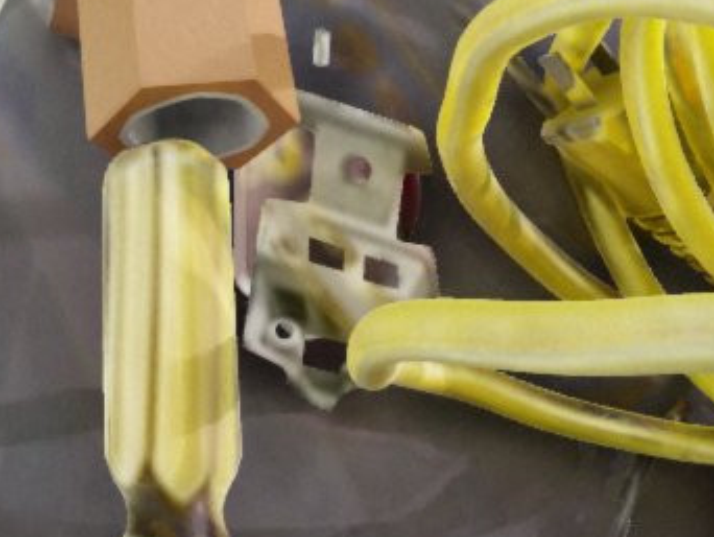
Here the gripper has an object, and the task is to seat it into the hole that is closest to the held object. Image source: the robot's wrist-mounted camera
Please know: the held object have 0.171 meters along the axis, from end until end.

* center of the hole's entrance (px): [195, 131]
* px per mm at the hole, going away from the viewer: 3.2
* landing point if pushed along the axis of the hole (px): [163, 133]
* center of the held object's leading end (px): [165, 151]

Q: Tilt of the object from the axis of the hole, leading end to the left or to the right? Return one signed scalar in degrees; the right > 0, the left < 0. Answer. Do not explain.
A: 4

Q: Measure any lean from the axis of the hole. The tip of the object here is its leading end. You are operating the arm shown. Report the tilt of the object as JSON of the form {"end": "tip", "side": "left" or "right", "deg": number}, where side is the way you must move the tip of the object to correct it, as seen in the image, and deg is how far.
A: {"end": "tip", "side": "left", "deg": 4}
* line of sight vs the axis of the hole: 61 degrees
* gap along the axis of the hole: 3 mm
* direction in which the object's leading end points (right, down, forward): [-0.05, -0.95, 0.32]
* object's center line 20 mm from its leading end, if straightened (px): [179, 277]
